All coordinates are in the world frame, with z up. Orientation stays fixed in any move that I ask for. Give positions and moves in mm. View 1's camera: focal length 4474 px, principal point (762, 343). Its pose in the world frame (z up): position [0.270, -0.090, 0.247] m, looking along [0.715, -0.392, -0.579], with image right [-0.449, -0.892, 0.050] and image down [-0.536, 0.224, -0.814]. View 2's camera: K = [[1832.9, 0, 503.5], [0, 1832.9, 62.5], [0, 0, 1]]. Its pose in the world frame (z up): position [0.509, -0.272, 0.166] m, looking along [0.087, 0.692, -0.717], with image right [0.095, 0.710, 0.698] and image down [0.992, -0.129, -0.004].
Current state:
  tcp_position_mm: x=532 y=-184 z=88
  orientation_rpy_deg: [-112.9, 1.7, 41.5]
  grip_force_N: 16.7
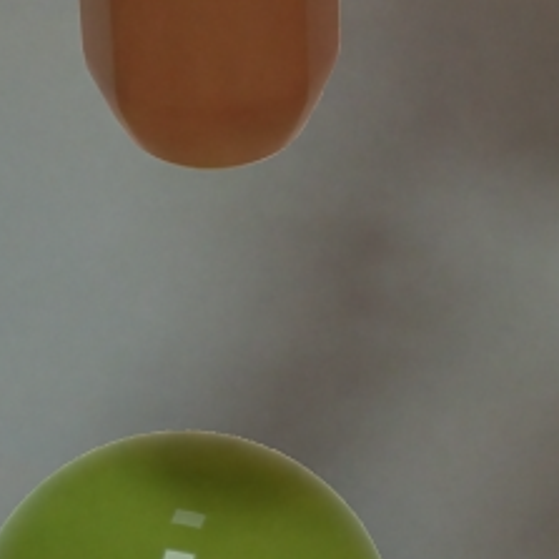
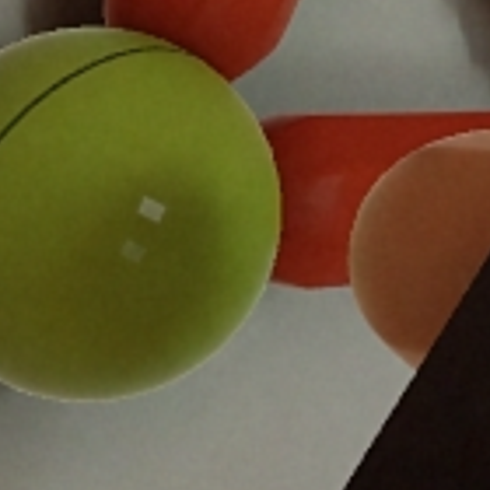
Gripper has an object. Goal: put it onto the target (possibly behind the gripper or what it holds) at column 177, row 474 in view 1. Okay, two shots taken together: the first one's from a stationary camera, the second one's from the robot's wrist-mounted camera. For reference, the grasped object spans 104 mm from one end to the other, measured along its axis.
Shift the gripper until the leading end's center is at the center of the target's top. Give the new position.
x=533 y=-180 z=83
